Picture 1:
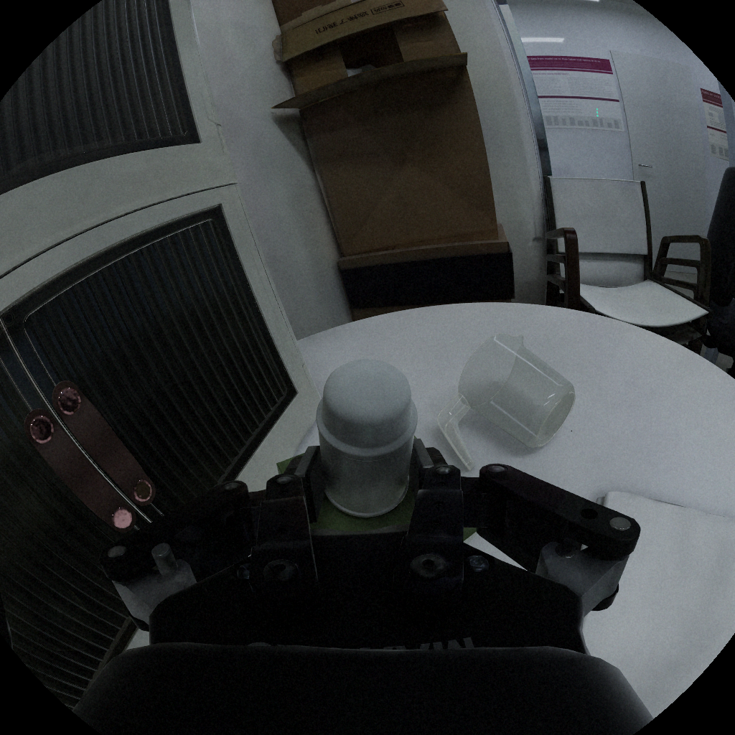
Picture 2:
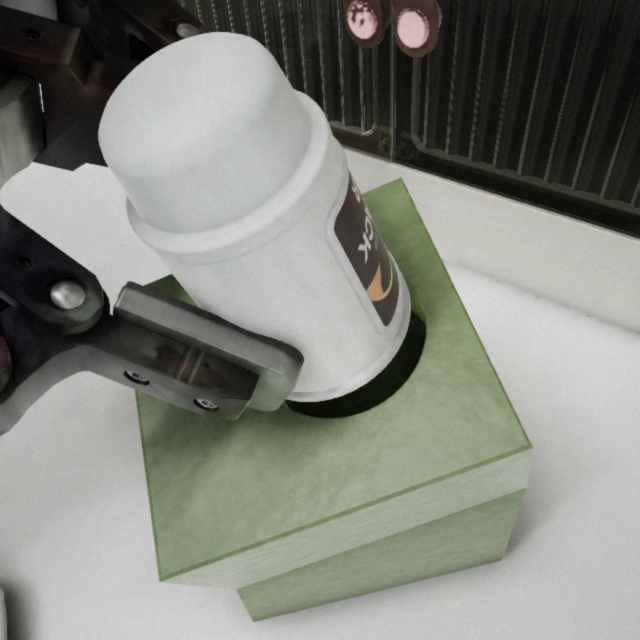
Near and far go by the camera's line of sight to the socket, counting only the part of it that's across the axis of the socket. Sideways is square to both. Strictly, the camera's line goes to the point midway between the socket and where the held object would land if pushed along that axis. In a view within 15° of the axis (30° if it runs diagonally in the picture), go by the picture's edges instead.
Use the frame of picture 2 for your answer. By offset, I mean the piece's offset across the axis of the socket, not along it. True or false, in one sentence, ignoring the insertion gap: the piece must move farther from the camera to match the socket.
False, it must not move farther from the camera.
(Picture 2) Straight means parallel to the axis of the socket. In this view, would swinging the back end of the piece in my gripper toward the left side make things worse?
Yes
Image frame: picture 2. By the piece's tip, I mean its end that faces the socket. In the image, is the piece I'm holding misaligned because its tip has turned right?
Yes
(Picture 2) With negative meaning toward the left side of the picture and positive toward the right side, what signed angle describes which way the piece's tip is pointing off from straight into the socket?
+2°
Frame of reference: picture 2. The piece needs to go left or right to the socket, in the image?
Right
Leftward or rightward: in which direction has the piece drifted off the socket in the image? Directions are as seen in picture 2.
Leftward
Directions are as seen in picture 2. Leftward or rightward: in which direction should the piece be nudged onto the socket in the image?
Rightward
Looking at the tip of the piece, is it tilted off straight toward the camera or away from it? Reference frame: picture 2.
Toward
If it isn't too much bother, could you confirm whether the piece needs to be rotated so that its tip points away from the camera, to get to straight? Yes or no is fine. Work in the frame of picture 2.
Yes
